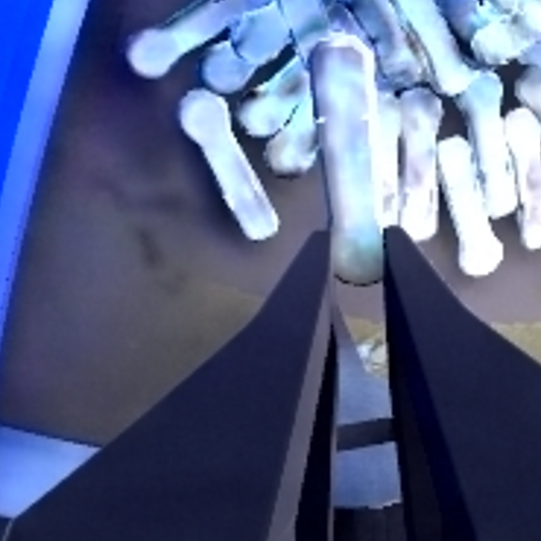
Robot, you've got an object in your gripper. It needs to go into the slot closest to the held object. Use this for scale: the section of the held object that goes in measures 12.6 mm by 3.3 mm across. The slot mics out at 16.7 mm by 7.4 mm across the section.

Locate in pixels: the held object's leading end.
(363, 285)

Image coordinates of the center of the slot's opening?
(355, 435)

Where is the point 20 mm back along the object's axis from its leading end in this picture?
(351, 171)

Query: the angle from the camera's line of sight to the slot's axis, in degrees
49

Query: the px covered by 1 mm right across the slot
5.5

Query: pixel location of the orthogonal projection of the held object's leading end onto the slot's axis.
(338, 289)

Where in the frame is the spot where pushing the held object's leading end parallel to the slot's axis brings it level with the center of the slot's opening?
(377, 431)

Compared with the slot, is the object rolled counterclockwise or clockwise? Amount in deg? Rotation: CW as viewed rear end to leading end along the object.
16 degrees clockwise

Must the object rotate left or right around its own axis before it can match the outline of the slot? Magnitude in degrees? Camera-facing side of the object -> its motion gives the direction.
16 degrees right

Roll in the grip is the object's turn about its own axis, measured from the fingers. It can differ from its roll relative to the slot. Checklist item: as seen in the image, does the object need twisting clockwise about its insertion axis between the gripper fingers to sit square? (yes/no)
No

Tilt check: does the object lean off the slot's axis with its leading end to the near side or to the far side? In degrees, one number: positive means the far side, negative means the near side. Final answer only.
-1

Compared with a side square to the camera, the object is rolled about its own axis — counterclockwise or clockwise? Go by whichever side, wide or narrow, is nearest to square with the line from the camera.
Clockwise

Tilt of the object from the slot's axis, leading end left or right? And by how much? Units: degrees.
0 degrees

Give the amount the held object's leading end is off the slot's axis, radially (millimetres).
4.1
